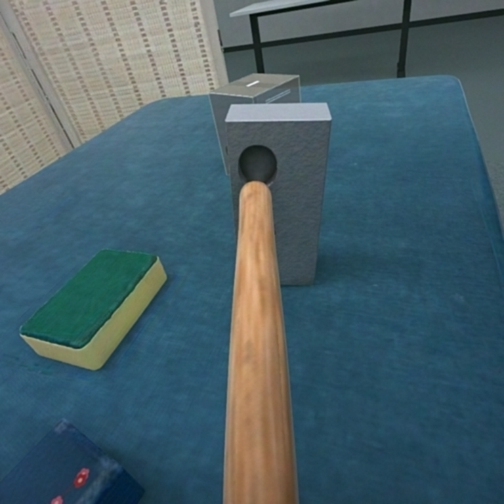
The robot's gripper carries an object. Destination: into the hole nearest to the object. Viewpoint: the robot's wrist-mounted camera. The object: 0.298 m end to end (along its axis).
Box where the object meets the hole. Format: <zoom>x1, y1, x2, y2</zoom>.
<zoom>140, 100, 360, 320</zoom>
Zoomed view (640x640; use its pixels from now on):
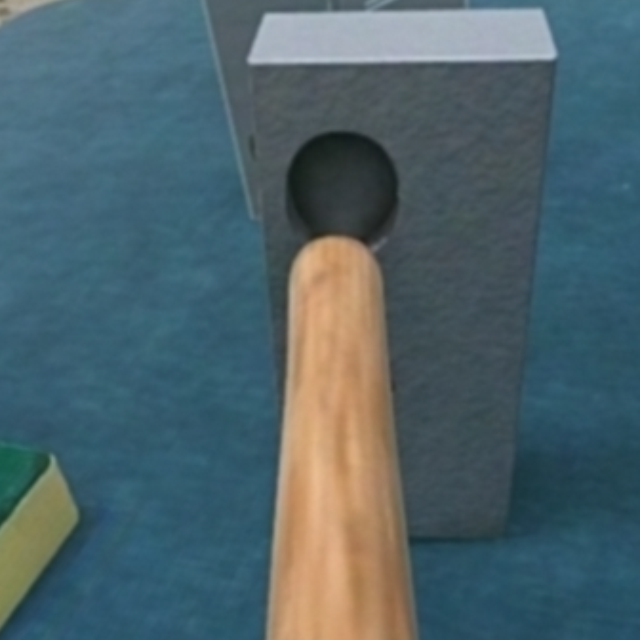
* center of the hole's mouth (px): (341, 198)
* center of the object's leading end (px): (335, 289)
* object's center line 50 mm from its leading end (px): (337, 408)
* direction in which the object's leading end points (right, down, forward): [0.00, -0.56, 0.83]
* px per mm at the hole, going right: 4.3
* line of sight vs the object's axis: 25.5 degrees
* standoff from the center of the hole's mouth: 22 mm
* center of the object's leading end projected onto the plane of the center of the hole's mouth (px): (341, 241)
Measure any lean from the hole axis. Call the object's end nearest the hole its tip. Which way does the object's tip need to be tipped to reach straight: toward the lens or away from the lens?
Toward the lens, by 5.5°.
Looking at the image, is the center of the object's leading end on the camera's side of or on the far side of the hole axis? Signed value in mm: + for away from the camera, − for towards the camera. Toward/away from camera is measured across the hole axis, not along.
+11
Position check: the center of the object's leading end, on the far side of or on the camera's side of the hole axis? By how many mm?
far side, 11 mm
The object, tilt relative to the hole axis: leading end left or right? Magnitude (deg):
left, 3.3 degrees
